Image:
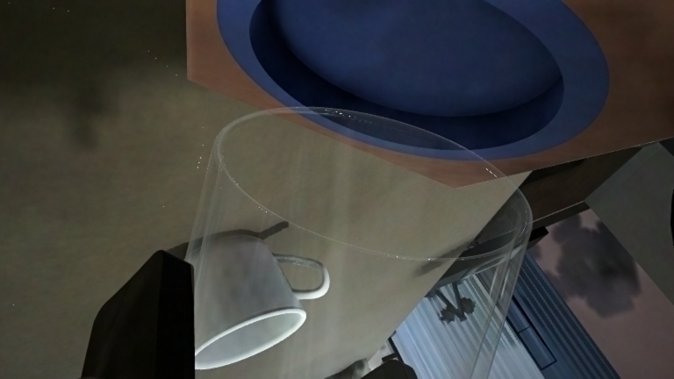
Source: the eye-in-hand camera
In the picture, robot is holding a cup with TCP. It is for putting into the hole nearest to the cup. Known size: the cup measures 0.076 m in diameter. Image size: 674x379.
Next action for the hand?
Swing the cup's tail end 10.5 degrees to the far side, pivoting on its leading end. Shift the cup 0.6 mm left and 3.4 mm to the near side. Then push it straight in.
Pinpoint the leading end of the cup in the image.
[364, 202]
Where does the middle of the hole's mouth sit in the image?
[395, 86]
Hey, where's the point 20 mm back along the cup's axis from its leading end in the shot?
[343, 280]
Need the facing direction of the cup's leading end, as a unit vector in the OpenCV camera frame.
[0.26, -0.88, 0.40]
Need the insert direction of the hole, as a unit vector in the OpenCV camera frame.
[0.28, -0.93, 0.23]
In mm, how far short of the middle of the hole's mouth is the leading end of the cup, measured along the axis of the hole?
30.6 mm
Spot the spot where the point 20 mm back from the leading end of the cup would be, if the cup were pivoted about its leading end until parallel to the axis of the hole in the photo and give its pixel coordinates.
[341, 282]
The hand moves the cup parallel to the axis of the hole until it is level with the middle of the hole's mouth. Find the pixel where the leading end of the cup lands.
[395, 93]
